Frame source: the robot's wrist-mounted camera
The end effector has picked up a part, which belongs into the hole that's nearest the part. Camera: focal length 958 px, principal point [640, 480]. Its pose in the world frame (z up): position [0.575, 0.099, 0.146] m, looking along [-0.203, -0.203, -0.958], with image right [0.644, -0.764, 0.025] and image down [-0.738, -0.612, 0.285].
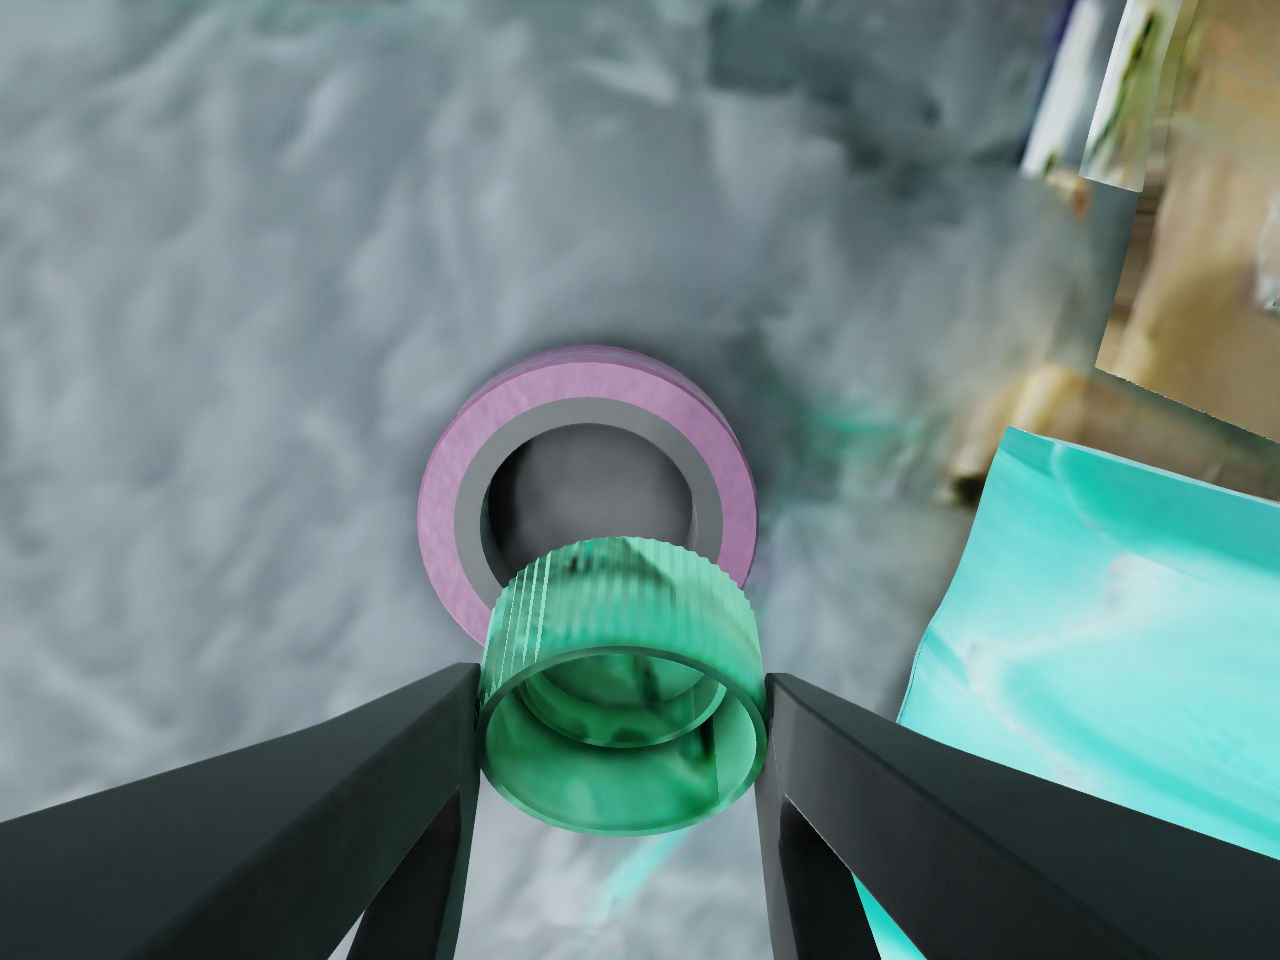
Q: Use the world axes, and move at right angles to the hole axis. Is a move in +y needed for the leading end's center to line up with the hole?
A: Yes

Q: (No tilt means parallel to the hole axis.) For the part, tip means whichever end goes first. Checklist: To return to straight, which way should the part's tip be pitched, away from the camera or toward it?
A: The tip should be pitched 19° away from the camera.

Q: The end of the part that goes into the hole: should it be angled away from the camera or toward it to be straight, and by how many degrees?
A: Away from the camera, 19°

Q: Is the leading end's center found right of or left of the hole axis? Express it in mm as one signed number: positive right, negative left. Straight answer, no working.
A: 5.0

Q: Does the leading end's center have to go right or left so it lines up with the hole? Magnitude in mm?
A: Left, 5.0 mm

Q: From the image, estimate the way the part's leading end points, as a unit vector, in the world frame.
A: [0.26, 0.19, -0.95]

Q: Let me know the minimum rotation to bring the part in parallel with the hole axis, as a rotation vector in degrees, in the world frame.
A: [-11, 15, 0]

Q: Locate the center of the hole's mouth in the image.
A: [589, 529]

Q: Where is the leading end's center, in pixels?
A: [623, 634]

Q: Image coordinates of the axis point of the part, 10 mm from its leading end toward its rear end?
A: [621, 698]

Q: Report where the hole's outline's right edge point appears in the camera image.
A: [697, 531]

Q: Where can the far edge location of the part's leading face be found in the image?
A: [619, 723]

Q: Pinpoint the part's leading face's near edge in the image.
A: [627, 530]

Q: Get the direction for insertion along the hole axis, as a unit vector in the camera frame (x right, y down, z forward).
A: [-0.03, -0.29, 0.96]

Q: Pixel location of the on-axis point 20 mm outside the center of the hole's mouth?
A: [585, 578]

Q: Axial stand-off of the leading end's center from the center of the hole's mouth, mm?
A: 37.5 mm

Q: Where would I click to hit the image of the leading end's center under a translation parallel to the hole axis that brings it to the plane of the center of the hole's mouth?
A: [621, 528]
